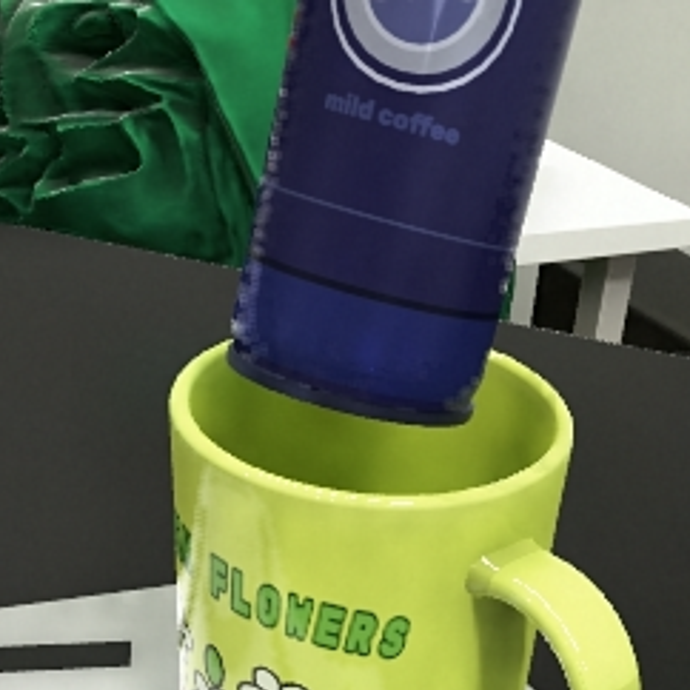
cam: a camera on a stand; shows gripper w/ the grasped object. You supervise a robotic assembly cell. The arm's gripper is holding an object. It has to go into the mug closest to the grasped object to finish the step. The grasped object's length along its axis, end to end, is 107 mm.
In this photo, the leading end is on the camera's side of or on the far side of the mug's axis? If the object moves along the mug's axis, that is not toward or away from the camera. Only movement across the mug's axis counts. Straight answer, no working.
Camera's side
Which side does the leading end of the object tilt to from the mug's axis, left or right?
Left
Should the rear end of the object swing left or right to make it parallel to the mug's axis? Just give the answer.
Left
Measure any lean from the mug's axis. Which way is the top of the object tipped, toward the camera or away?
away
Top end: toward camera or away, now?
away
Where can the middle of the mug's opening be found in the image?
(377, 399)
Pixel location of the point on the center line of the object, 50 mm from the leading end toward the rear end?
(409, 135)
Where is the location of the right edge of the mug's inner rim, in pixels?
(558, 414)
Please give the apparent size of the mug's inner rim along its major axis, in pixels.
372 px
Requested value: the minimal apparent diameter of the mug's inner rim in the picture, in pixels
165 px
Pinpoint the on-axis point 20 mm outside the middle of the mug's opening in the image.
(384, 311)
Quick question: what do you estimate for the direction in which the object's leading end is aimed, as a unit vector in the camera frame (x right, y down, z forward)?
[-0.26, 0.93, 0.26]
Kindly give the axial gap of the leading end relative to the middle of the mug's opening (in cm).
0.86 cm
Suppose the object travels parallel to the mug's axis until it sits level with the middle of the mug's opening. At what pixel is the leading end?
(348, 425)
